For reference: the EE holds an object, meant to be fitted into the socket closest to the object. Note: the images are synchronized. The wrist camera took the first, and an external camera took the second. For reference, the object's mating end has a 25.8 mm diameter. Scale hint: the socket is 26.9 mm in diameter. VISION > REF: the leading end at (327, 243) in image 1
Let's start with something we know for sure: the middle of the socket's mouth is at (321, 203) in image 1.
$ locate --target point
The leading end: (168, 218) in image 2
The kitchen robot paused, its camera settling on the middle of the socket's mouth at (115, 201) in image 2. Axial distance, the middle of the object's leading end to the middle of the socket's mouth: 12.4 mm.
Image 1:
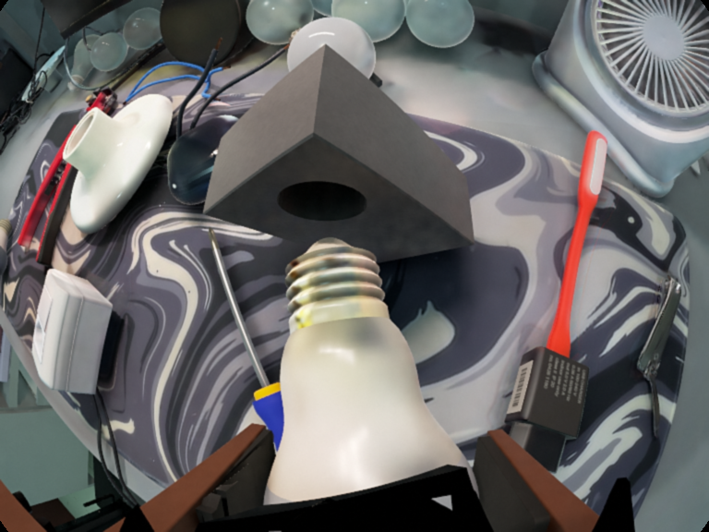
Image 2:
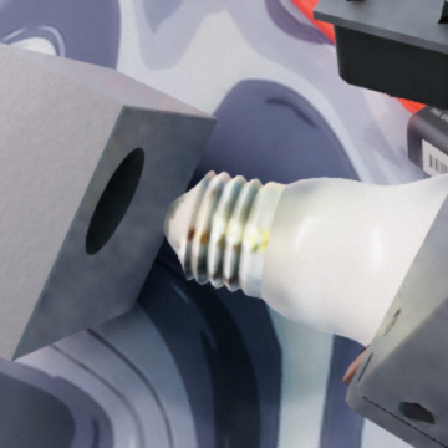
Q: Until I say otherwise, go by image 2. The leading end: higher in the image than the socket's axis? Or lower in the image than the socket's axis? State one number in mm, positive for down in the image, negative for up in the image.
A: -1.8

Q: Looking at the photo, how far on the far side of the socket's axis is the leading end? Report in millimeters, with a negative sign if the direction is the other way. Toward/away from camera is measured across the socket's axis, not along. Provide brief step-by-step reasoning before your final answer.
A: Image 2: leading end at (168, 218), socket at (115, 201)
Image 1: leading end at (327, 243), socket at (321, 203)
Let g be the gap along the axis, d the offset away from image 2's camera, and s the offset downward in image 2
s ≈ -1.8 mm
In image 2 it looks 12.4 mm out along the axis: 0.97 g + 0.25 d = 12.4
In image 1 it looks 2.3 mm across the axis (right is positive): 0.64 d - 0.77 s = 2.3
Solving: g = 12.4 mm, d = 1.4 mm
Final answer: +1.4

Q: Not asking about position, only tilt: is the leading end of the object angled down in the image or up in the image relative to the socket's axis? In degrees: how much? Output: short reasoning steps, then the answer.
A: Leading end at (168, 218)
50 mm back along its center line: (386, 266)
If it were straight, that would be at (369, 316)
The difference has a component of 52.9 px up in the image
At about 4.57 px/mm, that's 52.9 / 4.57 = 11.6 mm
Its back end leans asin(11.6 / 50) = 13° that way, so its leading end points down in the image
Final answer: down, 13°
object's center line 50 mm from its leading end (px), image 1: (356, 426)
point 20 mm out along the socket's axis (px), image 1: (318, 269)
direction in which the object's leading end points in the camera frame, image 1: [-0.16, -0.91, 0.37]
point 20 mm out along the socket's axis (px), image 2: (193, 240)
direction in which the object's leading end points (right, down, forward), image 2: [-0.96, -0.21, 0.18]
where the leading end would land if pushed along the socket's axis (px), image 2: (120, 195)
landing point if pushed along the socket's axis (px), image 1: (329, 204)
